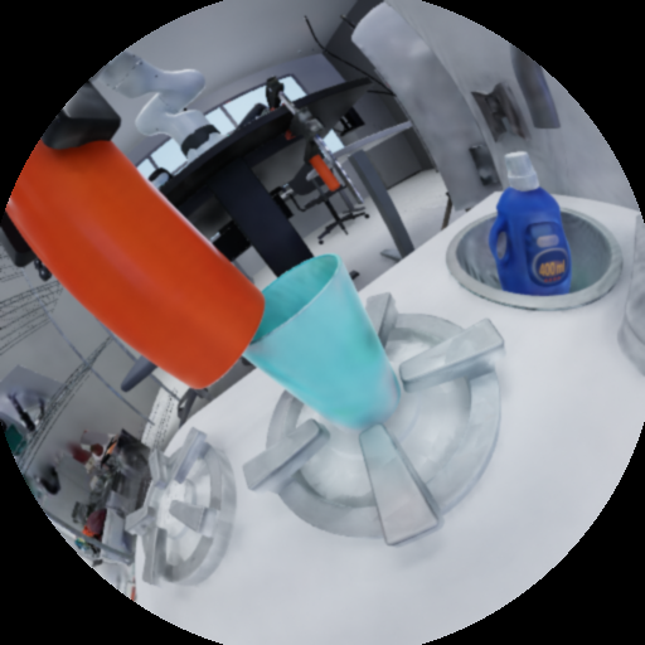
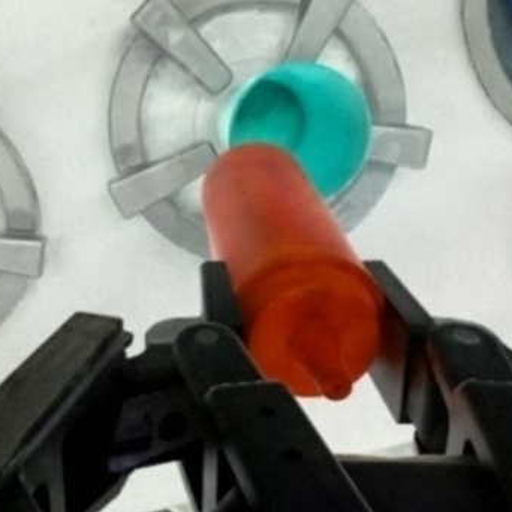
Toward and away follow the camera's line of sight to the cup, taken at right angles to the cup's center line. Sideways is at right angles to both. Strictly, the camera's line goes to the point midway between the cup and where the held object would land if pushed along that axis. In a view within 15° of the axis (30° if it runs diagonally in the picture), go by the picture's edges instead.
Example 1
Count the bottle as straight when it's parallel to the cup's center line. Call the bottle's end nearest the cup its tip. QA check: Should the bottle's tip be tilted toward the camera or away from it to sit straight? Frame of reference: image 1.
The tip should be tilted 6° toward the camera.

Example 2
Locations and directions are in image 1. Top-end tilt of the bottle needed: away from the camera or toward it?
The top end needs tilting 6° away from the camera.

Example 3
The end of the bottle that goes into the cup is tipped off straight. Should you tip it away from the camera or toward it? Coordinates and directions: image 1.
toward

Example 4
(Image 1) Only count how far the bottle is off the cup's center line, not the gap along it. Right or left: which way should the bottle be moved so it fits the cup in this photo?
right

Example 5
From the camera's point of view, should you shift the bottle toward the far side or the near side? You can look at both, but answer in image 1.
The far side

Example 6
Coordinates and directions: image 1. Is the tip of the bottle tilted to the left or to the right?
The tip is tilted to the right.

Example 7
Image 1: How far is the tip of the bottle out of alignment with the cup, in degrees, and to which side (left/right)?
6 degrees, right

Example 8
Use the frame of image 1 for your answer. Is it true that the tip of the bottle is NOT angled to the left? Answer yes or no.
yes
